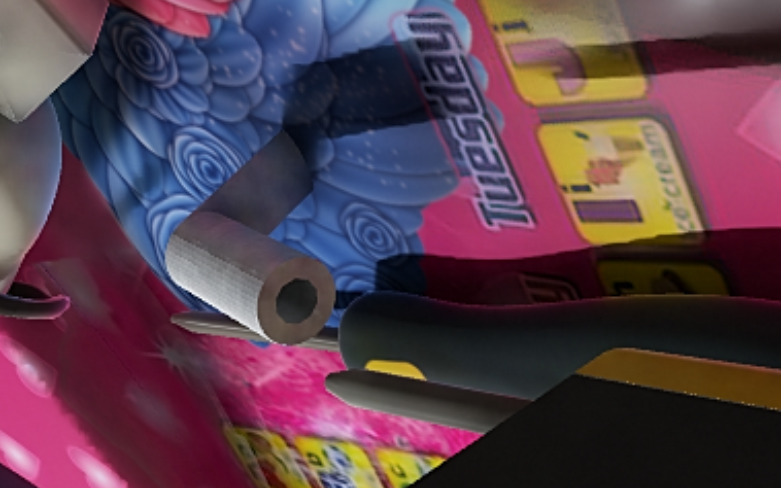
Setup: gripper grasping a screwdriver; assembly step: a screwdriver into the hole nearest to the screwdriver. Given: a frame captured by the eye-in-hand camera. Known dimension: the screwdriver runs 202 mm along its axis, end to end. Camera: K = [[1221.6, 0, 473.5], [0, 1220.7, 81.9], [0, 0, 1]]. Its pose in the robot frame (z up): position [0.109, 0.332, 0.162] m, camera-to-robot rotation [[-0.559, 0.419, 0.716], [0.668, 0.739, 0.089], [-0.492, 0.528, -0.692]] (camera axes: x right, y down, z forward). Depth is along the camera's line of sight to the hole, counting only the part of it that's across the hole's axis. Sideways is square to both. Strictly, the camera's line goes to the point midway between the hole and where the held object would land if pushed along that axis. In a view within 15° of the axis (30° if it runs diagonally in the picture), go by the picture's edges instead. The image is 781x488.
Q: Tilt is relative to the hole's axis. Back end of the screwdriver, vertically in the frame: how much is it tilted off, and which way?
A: 13°, up
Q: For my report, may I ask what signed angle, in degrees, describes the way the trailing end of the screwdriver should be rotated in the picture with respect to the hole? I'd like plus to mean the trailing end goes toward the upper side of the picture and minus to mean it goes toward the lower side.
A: -13°
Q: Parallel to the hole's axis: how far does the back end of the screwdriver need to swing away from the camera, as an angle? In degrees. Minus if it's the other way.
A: -7
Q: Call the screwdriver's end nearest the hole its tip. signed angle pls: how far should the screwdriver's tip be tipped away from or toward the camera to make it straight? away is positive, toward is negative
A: +7°
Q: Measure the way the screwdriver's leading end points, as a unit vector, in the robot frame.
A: [0.89, -0.45, -0.05]
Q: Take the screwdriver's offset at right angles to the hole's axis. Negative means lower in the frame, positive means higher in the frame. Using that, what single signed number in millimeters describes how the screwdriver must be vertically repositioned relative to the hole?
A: +9 mm
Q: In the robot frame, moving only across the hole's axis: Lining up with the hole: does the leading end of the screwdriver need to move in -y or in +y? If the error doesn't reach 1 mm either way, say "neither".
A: -y
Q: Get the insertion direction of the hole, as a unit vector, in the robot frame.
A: [0.85, -0.43, -0.31]
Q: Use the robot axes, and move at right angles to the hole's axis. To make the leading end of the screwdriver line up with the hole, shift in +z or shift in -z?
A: -z
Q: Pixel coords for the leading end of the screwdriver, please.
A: [330, 381]
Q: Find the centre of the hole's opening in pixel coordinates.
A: [296, 301]
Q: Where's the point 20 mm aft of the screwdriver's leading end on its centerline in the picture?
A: [418, 399]
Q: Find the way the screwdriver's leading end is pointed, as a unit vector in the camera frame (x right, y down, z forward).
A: [-0.77, 0.01, 0.63]
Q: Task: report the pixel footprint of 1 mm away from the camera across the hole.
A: 4.5
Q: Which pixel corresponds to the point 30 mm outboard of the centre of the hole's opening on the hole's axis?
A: [388, 350]
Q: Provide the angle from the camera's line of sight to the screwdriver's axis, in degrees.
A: 45
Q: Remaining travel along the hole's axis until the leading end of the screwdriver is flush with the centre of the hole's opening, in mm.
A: 19 mm
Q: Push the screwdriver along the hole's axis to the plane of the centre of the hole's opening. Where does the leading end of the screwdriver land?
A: [277, 349]
